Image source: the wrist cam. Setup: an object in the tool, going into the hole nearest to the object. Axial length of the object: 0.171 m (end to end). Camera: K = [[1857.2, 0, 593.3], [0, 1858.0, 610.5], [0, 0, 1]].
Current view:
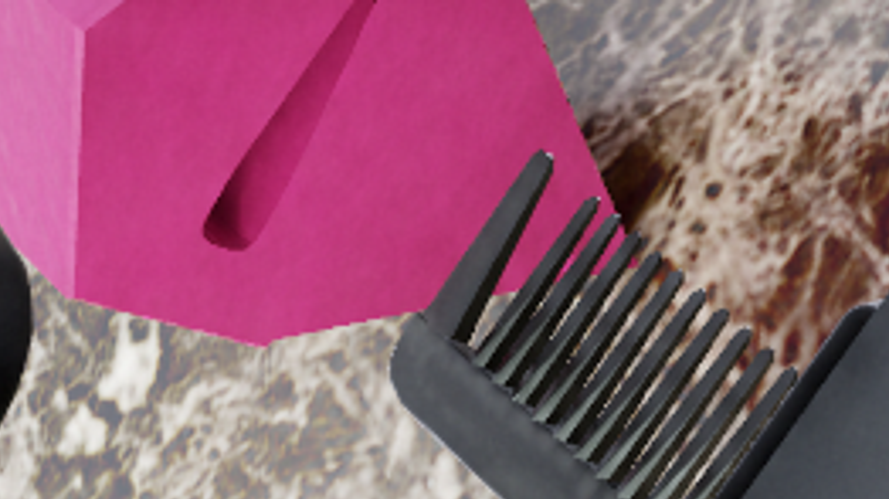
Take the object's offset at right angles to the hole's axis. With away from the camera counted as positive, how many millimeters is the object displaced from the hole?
-4 mm
